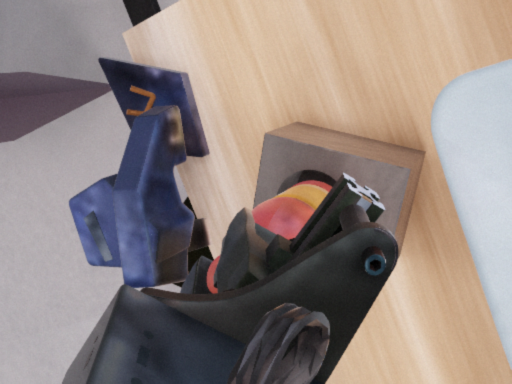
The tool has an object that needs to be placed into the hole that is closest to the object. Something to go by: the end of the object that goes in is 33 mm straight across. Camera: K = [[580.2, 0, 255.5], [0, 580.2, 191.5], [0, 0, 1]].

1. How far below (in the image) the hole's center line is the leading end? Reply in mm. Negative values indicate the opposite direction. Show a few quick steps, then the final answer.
Leading end at (313, 214), hole at (311, 207)
Gap along the axis ≈ 3.4 mm
Pushed straight in, it lands at (315, 212)
Its miss has a component of 4.5 px down in the image
Scale that way ≈ 2.02 px/mm
Offset = 4.5 / 2.02 = 2.2 mm
Final answer: 2.2

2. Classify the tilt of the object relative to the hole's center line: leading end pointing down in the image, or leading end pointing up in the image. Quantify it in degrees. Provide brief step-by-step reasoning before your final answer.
Leading end at (313, 214)
30 mm back along its center line: (297, 228)
If it were straight, that would be at (290, 233)
The difference has a component of 5.9 px up in the image
At about 2.24 px/mm, that's 5.9 / 2.24 = 2.6 mm
Its tail end leans asin(2.6 / 30) = 5° that way, so its leading end points down in the image
Final answer: Down, 5 degrees

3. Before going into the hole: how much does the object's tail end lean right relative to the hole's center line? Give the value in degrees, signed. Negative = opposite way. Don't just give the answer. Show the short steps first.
Leading end at (313, 214)
30 mm back along its center line: (297, 228)
If it were straight, that would be at (290, 233)
The difference has a component of 6.8 px right
At about 2.24 px/mm, that's 6.8 / 2.24 = 3.0 mm
Its tail end leans asin(3.0 / 30) = 6° that way, so its leading end points left
Final answer: 6

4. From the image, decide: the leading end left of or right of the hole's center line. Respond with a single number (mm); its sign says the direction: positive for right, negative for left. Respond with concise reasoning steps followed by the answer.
Leading end at (313, 214), hole at (311, 207)
Gap along the axis ≈ 3.4 mm
Pushed straight in, it lands at (315, 212)
Its miss has a component of 4.7 px right
Scale that way ≈ 2.01 px/mm
Offset = 4.7 / 2.01 = 2.3 mm
Final answer: 2.3
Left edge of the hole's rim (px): (275, 203)
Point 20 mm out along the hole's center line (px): (296, 219)
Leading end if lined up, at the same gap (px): (308, 209)
